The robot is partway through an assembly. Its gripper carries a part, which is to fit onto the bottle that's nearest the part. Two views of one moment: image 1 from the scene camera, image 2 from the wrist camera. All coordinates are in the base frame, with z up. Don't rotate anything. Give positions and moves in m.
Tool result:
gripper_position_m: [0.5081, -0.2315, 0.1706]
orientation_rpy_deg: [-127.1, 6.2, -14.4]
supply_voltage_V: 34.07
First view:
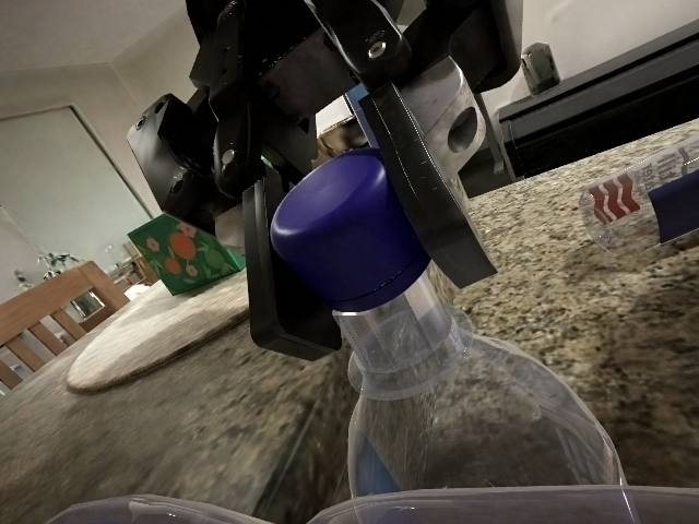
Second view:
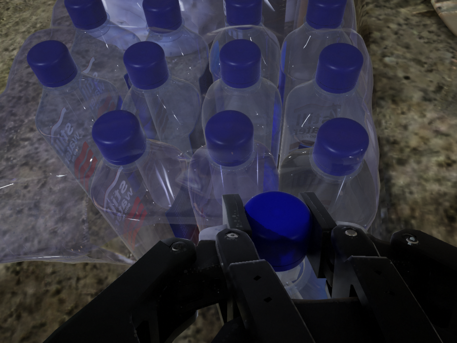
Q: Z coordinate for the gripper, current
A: 0.1706
